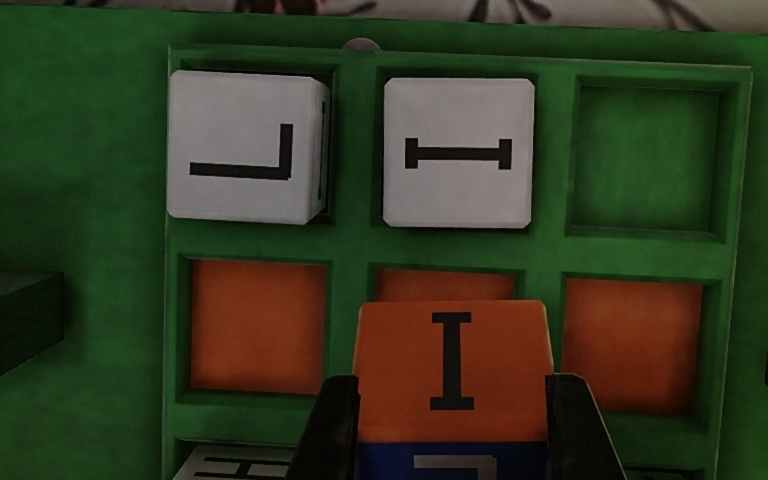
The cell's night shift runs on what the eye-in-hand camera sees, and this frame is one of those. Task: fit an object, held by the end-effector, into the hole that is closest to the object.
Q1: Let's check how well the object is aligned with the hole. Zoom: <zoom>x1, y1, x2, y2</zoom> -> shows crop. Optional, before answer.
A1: <zoom>300, 10, 750, 460</zoom>
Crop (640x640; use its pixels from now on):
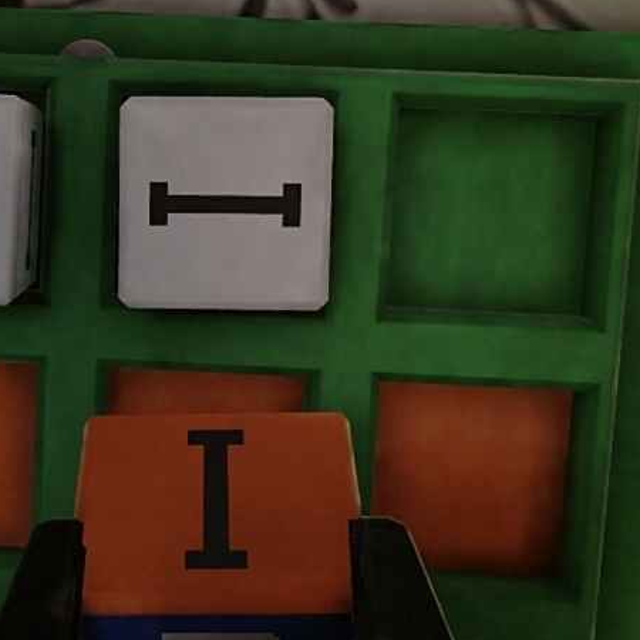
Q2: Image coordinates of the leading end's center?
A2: (218, 503)
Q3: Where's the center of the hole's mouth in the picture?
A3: (202, 473)
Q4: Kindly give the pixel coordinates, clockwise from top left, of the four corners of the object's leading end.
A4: (84, 407), (348, 403), (339, 590), (103, 590)
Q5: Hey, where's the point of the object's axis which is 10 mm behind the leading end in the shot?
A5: (218, 595)
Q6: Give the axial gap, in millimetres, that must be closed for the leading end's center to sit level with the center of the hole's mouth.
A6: Hard to tell when looking along the axis: about 22 to 37 mm. A look from the side would settle it.
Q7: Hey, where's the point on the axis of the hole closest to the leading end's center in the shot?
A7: (213, 574)
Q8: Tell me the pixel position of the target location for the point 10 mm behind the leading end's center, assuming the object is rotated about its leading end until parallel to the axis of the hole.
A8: (223, 538)
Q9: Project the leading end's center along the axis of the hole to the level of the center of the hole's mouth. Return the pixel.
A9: (206, 419)
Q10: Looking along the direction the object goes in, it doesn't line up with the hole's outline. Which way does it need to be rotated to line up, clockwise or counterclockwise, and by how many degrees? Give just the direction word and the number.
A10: clockwise 5
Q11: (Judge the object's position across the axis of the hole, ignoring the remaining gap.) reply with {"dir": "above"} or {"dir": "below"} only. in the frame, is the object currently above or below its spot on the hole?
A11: {"dir": "above"}
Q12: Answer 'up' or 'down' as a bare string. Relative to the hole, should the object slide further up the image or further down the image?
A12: down
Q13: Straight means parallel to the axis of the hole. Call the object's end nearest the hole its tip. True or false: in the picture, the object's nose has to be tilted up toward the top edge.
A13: False
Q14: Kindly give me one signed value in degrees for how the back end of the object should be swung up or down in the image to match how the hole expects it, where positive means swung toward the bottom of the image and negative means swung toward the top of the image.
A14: -28°
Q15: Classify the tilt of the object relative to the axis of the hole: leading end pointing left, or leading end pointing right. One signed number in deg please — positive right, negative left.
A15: 1
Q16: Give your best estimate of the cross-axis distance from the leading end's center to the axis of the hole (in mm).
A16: 6.0
